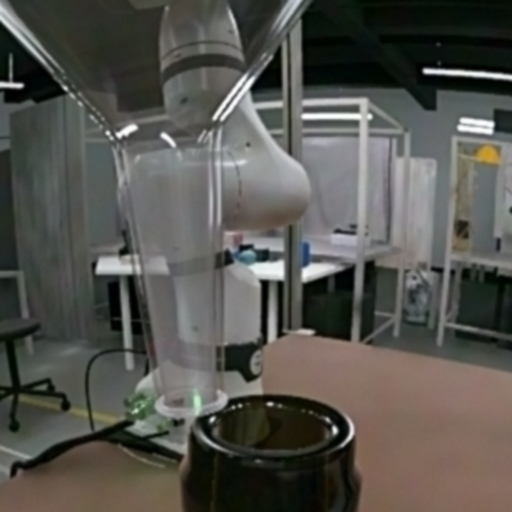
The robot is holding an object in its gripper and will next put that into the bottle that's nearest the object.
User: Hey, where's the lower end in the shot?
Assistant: [191, 406]
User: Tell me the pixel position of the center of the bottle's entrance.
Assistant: [272, 423]
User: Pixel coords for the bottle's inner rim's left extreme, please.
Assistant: [213, 424]
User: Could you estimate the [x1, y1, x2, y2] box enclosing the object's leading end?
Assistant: [155, 394, 228, 420]
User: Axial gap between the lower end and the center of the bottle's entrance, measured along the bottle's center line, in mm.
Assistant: 3.6 mm
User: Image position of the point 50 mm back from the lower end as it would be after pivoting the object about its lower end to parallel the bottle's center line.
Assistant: [182, 97]
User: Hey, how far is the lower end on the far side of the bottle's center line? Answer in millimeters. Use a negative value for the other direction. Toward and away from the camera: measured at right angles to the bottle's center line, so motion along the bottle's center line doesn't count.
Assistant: -0.6
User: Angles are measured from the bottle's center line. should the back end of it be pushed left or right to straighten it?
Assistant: right
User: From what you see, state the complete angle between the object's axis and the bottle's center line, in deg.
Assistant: 4 degrees
